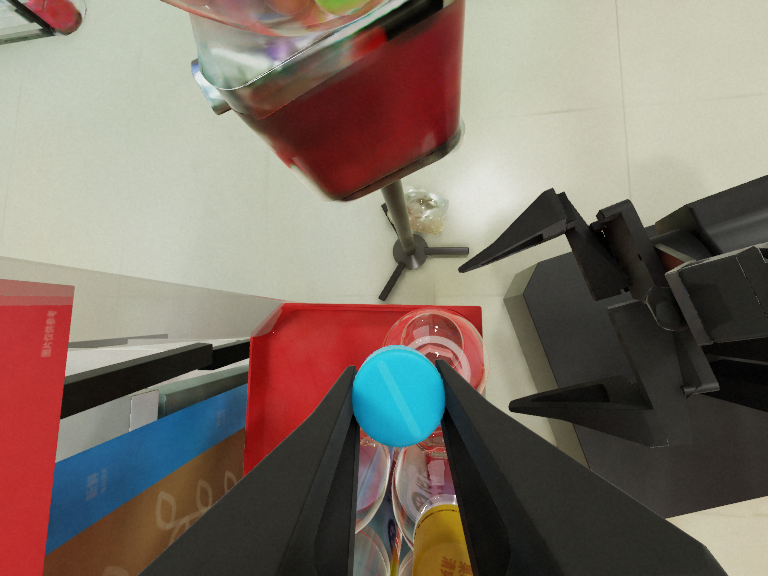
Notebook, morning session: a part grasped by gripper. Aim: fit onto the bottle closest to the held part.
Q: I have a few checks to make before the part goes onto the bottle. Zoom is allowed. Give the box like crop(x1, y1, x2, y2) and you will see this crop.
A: crop(280, 320, 530, 570)
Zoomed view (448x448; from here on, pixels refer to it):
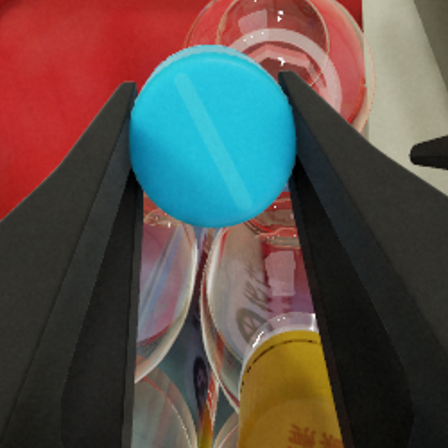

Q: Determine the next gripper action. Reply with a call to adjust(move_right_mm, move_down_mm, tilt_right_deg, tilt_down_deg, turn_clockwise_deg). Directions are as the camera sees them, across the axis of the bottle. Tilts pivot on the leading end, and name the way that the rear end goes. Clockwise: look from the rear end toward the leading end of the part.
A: adjust(13.3, -1.2, -8, 2, 0)

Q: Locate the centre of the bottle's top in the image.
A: (275, 108)

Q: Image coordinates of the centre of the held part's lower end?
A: (209, 118)

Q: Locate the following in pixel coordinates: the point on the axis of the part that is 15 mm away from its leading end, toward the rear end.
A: (211, 133)

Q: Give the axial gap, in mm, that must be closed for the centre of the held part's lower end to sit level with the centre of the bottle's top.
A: Hard to tell from nearly end-on: roughly 3 to 16 mm. A look from the side would help.

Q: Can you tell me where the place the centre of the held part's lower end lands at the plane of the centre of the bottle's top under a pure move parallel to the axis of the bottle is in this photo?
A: (212, 112)

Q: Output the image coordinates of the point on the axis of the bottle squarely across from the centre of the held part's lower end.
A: (276, 114)

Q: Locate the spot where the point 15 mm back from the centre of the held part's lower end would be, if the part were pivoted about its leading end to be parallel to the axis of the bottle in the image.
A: (200, 136)

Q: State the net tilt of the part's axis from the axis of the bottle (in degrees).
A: 8
